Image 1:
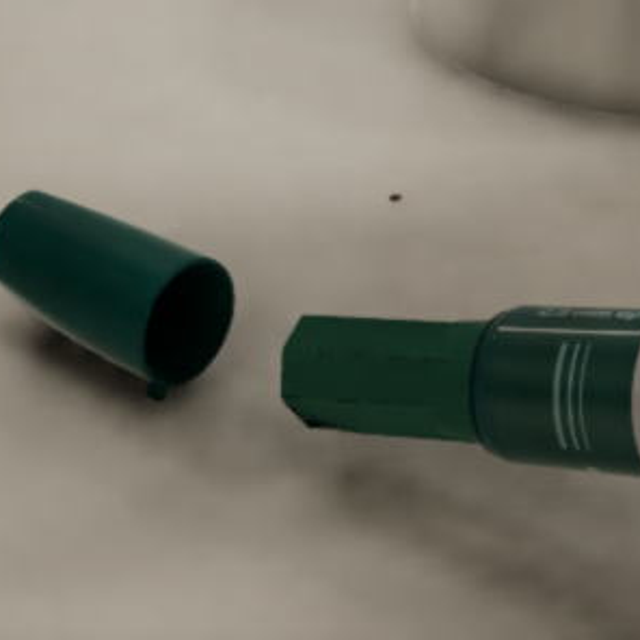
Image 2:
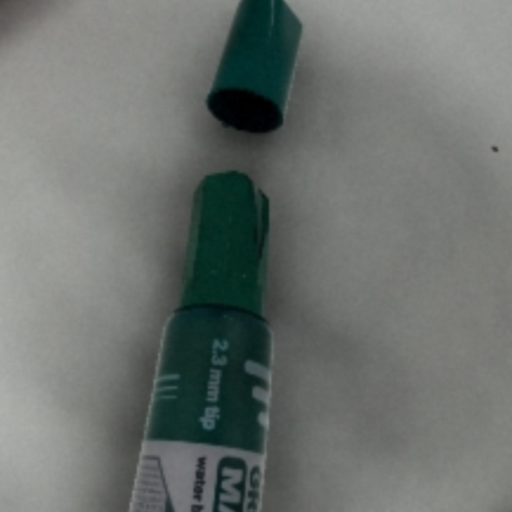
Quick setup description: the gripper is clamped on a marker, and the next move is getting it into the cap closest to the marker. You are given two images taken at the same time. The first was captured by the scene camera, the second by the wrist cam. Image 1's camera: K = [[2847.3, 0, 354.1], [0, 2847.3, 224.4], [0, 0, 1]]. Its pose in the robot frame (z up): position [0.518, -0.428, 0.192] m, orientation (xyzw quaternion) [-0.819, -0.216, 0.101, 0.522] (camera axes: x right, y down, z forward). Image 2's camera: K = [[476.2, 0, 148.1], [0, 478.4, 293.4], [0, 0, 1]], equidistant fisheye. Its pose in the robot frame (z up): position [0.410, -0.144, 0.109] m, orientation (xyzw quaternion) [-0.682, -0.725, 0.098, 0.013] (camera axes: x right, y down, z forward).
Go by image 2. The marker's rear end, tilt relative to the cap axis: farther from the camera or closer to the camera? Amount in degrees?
15.7° closer

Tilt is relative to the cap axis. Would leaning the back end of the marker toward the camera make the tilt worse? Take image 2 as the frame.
Yes
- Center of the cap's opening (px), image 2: [243, 111]

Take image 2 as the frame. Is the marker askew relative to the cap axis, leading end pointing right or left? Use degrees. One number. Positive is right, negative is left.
-9.0

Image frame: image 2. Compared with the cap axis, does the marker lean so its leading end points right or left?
Left
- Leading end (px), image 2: [232, 194]
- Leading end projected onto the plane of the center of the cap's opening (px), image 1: [201, 317]
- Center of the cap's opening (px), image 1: [187, 323]
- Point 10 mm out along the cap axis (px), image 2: [232, 149]
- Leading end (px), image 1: [313, 371]
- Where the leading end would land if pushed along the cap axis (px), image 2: [255, 114]
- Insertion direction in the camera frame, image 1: [-0.75, -0.32, 0.58]
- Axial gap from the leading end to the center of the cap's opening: 20.1 mm
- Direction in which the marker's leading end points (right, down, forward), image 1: [-0.84, -0.03, 0.54]
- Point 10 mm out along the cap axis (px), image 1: [242, 349]
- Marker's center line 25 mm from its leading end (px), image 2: [221, 306]

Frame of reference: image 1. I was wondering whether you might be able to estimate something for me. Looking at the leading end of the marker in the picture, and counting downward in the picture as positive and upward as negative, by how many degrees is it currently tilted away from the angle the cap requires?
+18.1°
